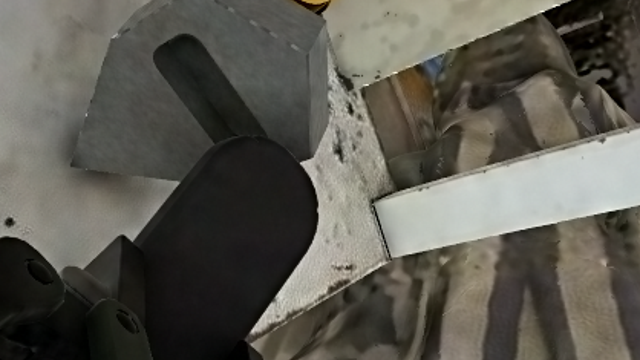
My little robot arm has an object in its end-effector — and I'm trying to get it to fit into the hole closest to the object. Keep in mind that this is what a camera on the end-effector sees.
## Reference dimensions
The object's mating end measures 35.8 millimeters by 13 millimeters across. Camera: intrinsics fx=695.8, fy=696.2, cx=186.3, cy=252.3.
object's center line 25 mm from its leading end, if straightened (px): (258, 222)

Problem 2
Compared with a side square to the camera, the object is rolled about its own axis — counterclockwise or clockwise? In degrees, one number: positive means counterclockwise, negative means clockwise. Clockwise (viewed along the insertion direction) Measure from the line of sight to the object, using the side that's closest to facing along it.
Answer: -26
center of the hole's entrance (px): (211, 100)

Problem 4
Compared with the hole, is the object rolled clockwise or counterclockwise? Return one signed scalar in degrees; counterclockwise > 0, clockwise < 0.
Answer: 3

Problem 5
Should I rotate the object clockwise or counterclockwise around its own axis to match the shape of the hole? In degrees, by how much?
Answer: 3° clockwise
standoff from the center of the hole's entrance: 6 mm
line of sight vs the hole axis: 41°
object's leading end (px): (288, 160)
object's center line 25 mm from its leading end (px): (236, 229)
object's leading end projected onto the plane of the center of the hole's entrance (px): (295, 146)

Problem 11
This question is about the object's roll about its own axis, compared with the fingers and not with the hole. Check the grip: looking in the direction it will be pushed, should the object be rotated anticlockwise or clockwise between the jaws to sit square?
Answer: It should be rotated anticlockwise between the jaws.

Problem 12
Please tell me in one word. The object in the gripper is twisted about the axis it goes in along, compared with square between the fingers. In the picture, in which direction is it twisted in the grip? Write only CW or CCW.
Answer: CW

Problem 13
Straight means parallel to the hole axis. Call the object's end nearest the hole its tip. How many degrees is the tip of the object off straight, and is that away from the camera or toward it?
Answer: 21°, toward the camera

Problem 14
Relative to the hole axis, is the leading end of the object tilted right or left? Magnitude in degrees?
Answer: 8° right
